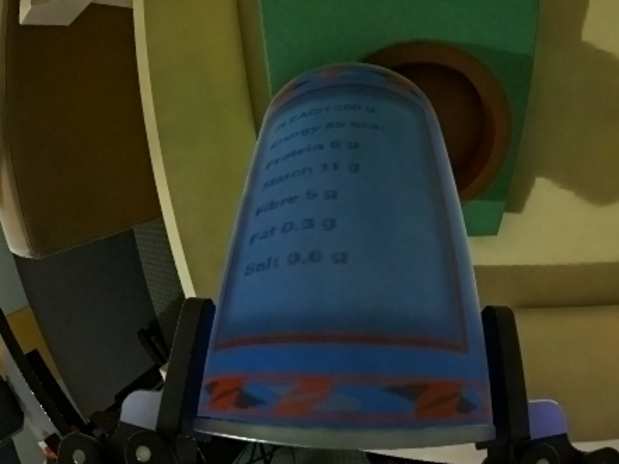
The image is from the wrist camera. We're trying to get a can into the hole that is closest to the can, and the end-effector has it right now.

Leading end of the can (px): x=350, y=139
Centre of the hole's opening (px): x=421, y=139
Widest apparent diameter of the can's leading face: 175 px
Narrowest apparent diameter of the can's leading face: 134 px
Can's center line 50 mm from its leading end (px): x=350, y=240
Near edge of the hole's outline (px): x=404, y=63
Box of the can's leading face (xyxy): [263, 62, 438, 196]
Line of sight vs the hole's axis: 26°
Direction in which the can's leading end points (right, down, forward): [0.05, -0.81, 0.58]
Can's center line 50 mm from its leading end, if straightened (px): x=351, y=207
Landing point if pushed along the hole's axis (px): x=350, y=126
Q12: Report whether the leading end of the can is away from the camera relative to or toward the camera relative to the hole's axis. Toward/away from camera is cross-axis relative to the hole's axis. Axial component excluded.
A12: Toward
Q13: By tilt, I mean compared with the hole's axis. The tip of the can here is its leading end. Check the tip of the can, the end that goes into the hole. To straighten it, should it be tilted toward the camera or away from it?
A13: Away from it
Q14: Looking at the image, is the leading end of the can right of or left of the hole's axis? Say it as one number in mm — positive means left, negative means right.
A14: 30.4
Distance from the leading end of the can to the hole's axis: 33.9 mm
